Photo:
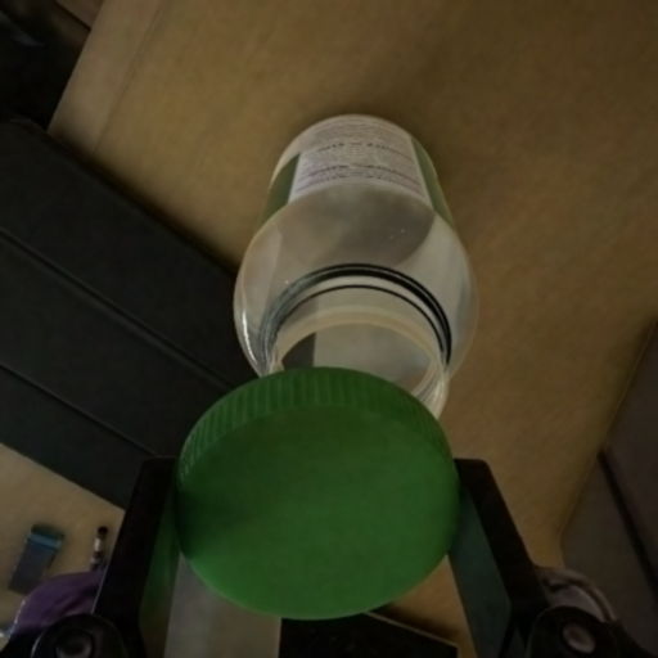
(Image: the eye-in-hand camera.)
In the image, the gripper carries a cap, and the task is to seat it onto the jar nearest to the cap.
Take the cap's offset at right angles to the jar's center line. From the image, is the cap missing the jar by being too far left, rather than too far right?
Yes
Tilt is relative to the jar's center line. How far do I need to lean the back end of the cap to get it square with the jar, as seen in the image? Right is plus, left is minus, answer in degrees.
-5.1°
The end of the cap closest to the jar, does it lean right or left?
It leans left.
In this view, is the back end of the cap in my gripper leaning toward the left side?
No
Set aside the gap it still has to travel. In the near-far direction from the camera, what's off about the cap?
It's too near the camera.
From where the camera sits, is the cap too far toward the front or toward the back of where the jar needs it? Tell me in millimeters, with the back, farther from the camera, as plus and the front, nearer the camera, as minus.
-1.9 mm
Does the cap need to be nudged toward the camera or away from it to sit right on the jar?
Away from it
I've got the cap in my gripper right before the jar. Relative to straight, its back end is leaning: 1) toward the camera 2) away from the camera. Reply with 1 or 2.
1
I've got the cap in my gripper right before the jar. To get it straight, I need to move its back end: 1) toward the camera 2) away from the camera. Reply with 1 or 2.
2
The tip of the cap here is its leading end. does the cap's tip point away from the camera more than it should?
yes
